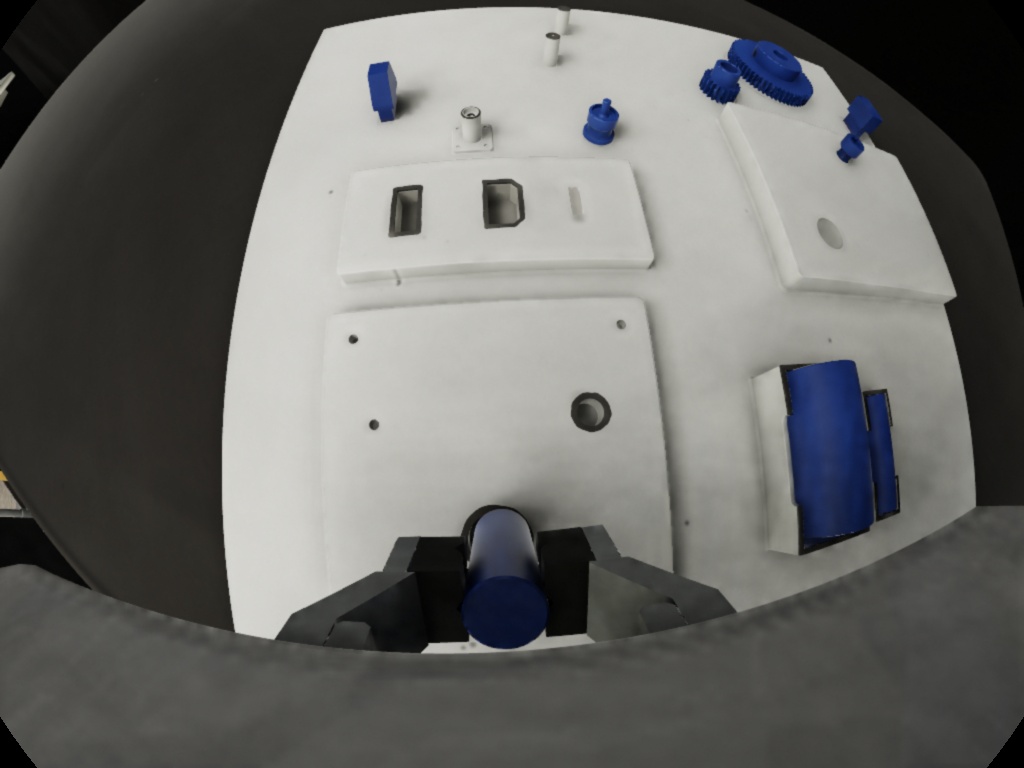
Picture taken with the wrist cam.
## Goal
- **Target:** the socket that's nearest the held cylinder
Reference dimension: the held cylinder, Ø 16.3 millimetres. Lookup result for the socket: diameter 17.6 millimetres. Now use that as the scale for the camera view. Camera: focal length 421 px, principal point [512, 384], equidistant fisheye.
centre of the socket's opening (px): [497, 540]
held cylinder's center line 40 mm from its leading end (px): [504, 593]
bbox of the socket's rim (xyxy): [468, 512, 526, 568]
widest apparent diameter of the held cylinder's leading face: 55 px
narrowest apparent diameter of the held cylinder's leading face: 51 px
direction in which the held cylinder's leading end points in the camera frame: [-0.04, 0.04, 1.00]
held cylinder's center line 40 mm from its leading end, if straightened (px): [502, 560]
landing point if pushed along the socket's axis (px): [502, 533]
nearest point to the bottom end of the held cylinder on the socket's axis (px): [497, 542]
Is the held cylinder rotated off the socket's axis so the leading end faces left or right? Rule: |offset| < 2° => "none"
none
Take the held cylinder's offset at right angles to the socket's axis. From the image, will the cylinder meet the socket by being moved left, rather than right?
Yes
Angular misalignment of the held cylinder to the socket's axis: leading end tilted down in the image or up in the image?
up
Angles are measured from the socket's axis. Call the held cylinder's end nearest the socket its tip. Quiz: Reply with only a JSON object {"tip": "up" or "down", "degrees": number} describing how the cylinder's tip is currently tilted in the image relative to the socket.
{"tip": "up", "degrees": 10.5}
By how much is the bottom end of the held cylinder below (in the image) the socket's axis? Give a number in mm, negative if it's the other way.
-2.3
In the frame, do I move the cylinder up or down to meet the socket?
down
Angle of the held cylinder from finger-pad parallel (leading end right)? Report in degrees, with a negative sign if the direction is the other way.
0.0
